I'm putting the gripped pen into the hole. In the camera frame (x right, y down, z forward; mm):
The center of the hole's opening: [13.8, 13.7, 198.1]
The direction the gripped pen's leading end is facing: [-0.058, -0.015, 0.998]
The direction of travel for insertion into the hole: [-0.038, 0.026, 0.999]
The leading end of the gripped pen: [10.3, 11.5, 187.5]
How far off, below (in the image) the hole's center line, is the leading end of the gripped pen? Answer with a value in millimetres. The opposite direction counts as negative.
-1.9
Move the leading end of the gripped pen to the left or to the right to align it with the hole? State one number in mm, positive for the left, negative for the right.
-3.9
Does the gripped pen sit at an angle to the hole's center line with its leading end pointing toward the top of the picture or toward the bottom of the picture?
up
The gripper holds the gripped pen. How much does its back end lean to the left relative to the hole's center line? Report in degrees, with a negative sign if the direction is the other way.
-1
